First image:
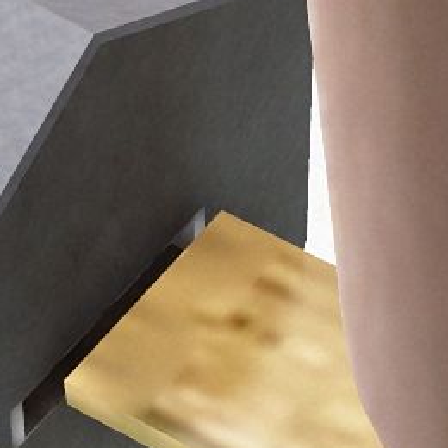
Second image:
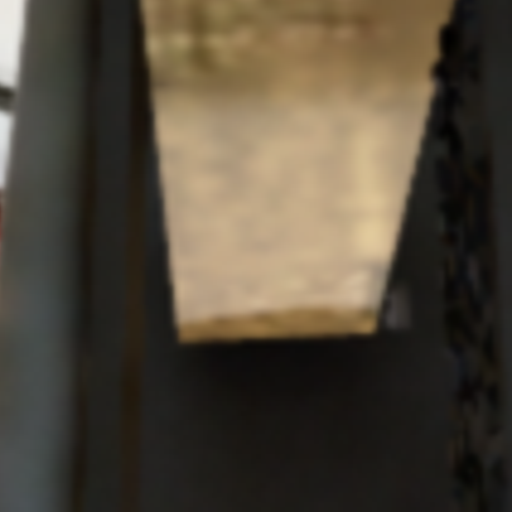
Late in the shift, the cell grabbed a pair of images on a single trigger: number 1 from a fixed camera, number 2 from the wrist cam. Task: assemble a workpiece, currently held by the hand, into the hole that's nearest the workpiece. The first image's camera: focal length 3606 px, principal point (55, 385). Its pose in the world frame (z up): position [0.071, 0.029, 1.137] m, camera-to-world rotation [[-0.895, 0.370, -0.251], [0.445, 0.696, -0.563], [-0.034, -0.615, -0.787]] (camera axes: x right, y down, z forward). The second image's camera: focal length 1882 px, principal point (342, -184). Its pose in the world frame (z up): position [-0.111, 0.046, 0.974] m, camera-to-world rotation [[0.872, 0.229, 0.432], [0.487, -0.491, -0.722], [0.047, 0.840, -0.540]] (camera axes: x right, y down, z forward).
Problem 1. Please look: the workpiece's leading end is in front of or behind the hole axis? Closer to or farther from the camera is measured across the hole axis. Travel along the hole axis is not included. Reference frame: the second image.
In front
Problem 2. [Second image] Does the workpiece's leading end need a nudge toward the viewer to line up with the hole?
No
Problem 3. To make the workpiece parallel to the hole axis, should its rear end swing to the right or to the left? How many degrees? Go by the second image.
0°
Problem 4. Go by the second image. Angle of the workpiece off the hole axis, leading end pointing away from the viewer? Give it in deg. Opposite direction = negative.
3
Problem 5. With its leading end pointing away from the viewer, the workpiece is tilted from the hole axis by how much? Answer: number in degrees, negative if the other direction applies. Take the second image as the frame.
3
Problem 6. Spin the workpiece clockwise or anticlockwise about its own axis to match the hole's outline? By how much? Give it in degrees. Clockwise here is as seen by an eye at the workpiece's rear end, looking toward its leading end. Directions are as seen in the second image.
1° clockwise
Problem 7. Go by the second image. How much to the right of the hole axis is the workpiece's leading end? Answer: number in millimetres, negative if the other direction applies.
-2
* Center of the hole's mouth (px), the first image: (110, 326)
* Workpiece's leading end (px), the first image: (145, 305)
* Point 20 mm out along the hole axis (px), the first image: (309, 438)
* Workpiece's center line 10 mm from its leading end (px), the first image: (244, 356)
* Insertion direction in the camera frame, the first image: [-0.80, -0.46, 0.39]
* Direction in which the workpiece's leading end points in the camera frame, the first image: [-0.79, -0.42, 0.44]
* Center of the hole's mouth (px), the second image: (292, 308)
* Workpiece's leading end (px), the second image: (276, 323)
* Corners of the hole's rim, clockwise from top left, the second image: (188, 291), (394, 284), (396, 326), (188, 333)
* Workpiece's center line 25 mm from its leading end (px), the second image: (280, 260)
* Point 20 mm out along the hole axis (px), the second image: (296, 248)
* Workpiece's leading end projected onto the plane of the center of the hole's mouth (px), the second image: (275, 329)
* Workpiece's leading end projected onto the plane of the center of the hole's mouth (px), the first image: (123, 293)
